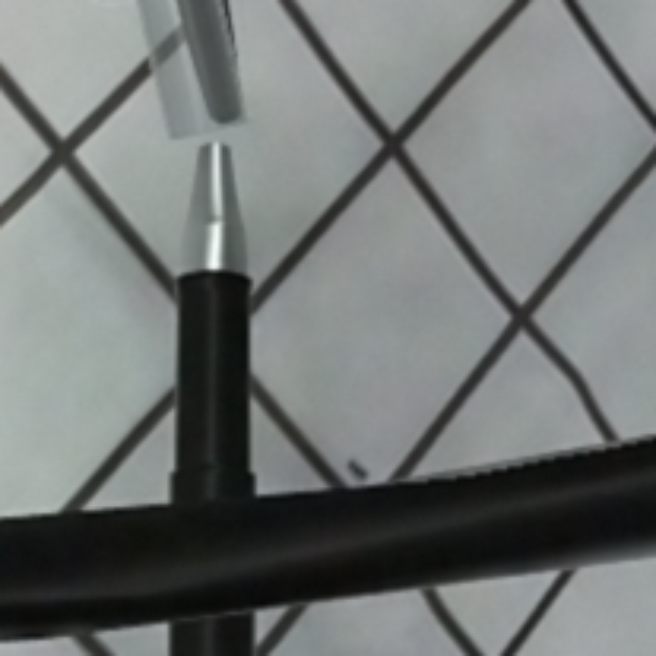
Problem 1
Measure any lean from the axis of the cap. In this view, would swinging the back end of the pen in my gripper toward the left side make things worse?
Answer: Yes
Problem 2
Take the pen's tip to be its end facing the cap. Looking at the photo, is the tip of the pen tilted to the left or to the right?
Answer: To the right.
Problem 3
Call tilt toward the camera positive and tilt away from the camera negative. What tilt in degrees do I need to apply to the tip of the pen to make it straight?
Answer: +20°
